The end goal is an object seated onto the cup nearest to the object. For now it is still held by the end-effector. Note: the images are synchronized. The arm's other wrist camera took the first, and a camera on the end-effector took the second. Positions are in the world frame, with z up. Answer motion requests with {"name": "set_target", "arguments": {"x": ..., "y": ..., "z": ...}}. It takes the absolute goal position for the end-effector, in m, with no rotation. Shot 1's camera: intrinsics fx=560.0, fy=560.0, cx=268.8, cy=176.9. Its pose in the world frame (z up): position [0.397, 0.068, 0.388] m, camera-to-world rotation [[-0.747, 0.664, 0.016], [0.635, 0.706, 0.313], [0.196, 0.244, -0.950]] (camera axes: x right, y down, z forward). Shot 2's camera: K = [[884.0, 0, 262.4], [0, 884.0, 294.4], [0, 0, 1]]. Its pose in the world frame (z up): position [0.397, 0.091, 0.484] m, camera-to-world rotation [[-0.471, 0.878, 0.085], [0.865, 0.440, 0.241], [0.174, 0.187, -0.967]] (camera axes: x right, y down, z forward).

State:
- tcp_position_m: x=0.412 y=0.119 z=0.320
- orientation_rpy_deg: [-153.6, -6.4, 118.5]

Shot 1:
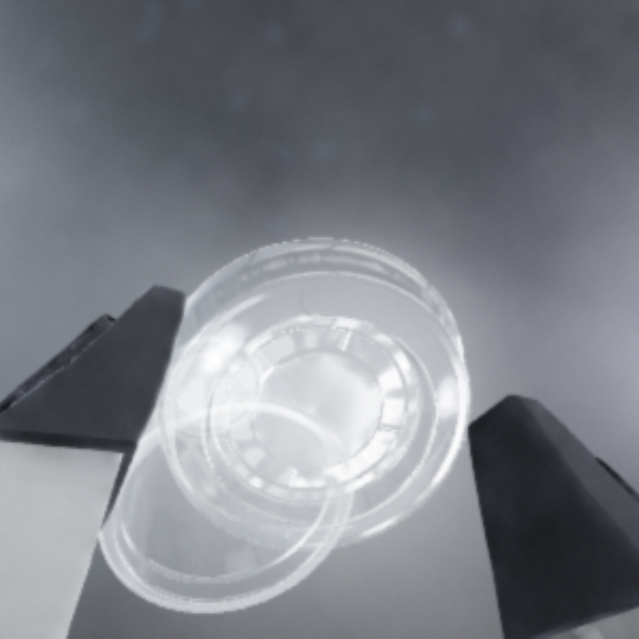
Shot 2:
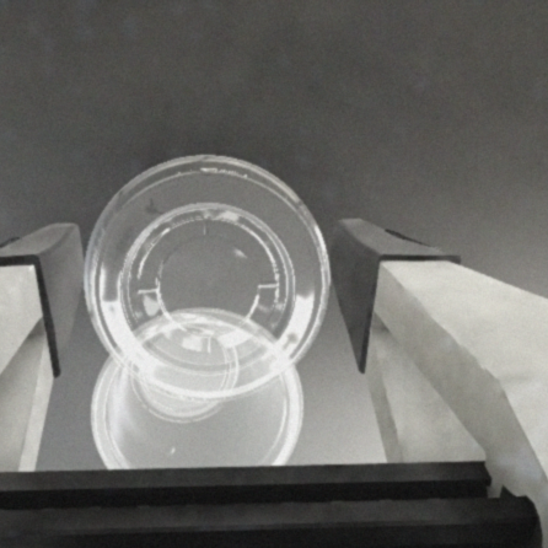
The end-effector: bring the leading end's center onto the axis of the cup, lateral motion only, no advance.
{"name": "set_target", "arguments": {"x": 0.438, "y": 0.132, "z": 0.320}}
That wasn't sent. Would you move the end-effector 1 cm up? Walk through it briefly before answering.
Now at x=0.412 y=0.119 z=0.320
Move by x=0.000 y=0.000 z=0.010
x: 0.412 + 0.000 = 0.412
y: 0.119 + 0.000 = 0.119
z: 0.320 + 0.010 = 0.330
=> {"name": "set_target", "arguments": {"x": 0.412, "y": 0.119, "z": 0.330}}
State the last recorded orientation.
[-153.6, -6.4, 118.5]
